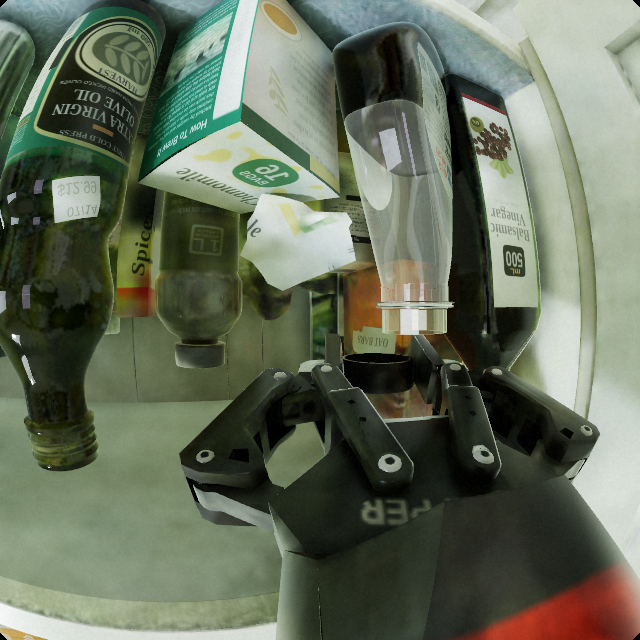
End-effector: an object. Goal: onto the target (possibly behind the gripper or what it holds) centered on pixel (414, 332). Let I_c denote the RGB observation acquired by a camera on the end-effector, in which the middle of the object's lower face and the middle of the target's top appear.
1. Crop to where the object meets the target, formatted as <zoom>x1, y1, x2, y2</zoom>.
<zoom>260, 270, 490, 500</zoom>
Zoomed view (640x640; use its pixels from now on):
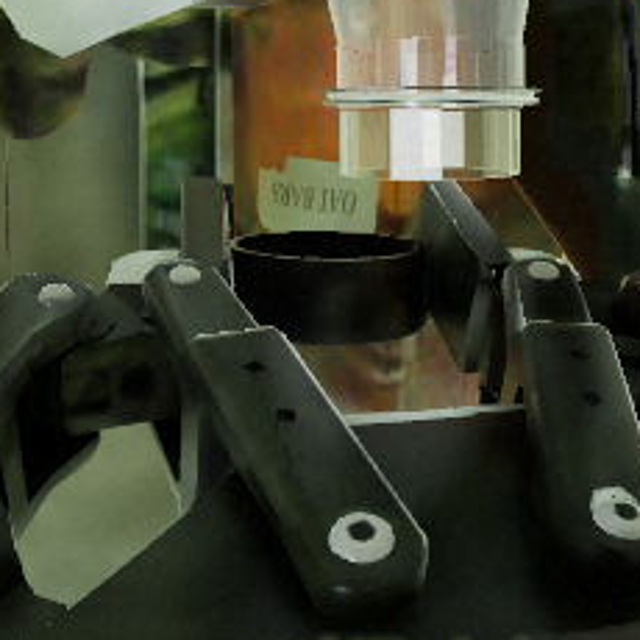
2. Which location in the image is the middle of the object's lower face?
(326, 242)
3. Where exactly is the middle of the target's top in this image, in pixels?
(430, 174)
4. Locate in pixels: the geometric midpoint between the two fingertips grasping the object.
(318, 223)
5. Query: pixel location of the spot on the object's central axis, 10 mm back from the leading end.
(325, 294)
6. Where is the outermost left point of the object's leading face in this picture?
(226, 240)
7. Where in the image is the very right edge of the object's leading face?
(427, 243)
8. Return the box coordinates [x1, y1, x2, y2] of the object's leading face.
[225, 228, 427, 259]
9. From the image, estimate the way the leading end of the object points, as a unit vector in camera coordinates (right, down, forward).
[-0.01, -1.00, -0.03]
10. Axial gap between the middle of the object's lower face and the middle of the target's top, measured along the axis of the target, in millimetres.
13.2 mm
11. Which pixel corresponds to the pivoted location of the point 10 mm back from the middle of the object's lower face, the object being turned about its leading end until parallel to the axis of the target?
(325, 294)
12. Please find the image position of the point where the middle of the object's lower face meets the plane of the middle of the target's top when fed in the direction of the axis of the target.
(326, 172)
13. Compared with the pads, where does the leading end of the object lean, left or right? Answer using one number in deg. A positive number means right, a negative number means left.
-1
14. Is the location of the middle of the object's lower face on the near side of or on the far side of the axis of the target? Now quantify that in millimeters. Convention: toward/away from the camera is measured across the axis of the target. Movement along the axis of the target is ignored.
Hard to tell from this view: probably between 12.0 mm to the near side and 13.0 mm to the far side. A closer look or another angle would help.
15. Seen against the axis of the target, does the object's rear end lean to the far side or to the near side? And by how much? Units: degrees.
1° to the far side
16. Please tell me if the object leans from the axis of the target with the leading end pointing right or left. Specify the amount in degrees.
0°
